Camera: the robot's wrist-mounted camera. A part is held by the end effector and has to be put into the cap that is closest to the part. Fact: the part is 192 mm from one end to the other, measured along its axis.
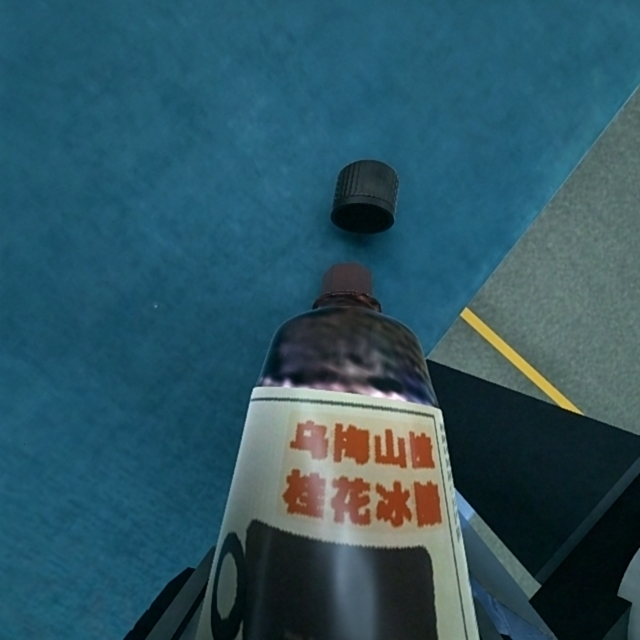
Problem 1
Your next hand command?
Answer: Tilt the part's tail end 5° left and 27° away from the camera, pivoting on its leading end. Move the part 0.002 m right and 0.002 m toward the camera. Then guide it straight in.
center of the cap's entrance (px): (361,220)
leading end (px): (347,279)
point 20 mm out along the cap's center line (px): (355,261)
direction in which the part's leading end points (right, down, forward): [0.09, -0.88, 0.46]
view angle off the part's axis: 51°
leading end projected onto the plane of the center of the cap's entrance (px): (356,222)
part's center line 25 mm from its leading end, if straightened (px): (340,328)
